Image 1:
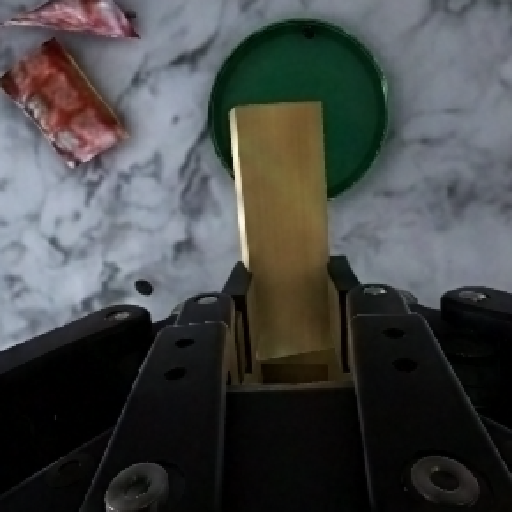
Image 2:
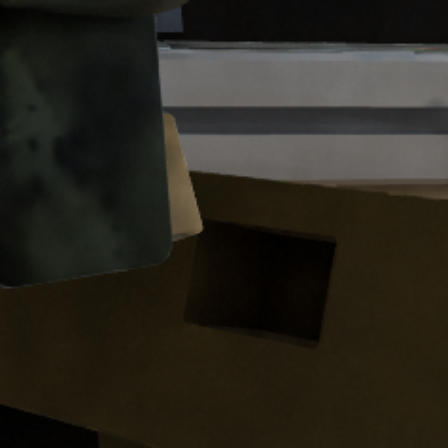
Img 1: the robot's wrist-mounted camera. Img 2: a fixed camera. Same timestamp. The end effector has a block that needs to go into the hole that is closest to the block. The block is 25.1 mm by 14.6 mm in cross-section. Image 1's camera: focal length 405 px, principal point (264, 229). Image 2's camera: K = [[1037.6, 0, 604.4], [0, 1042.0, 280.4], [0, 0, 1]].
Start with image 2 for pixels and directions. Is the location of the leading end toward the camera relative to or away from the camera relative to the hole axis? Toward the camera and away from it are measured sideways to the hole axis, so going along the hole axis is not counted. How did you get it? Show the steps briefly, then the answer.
Image 2: leading end at (122, 197), hole at (256, 281)
Image 1: leading end at (290, 344), hole at (292, 379)
Let g be the gap along the axis, d the offset away from image 2's camera, and s the offset downward in image 2
s ≈ -7.6 mm
In image 2 it looks 17.4 mm out along the axis: 0.7 g + 0.71 d + 0.02 s = 17.4
In image 1 it looks 0.4 mm across the axis (right is positive): 0.99 d + 0.15 s = 0.4
Solving: g = 23.5 mm, d = 1.6 mm
Answer: away
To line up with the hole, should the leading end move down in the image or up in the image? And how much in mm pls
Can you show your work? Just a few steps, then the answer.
Leading end at (122, 197), hole at (256, 281)
Gap along the axis ≈ 23.4 mm
Pushed straight in, it lands at (258, 227)
Its miss has a component of 52.8 px up in the image
Scale that way ≈ 6.94 px/mm
Offset = 52.8 / 6.94 = 7.6 mm
Answer: down, 7.6 mm
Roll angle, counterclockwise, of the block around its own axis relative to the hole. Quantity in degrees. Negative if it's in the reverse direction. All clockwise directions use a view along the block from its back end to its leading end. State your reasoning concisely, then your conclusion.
Across its leading end, its midline runs from (107, 141) to (138, 254)
Matched to the hole, that would run from (121, 138) to (124, 255)
So it's rolled about 20° counterclockwise
Answer: 20
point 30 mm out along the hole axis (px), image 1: (286, 313)
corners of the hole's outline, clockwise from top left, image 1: (260, 363), (328, 364), (329, 397), (254, 395)
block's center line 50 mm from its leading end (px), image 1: (279, 193)
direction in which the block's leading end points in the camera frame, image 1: [0.08, 0.98, 0.19]
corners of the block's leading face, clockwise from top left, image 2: (45, 167), (175, 112), (206, 231), (75, 276)
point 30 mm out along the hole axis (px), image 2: (72, 252)
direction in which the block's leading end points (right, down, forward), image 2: [0.44, -0.13, 0.89]
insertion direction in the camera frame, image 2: [0.43, 0.11, 0.90]
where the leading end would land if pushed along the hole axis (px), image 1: (295, 395)
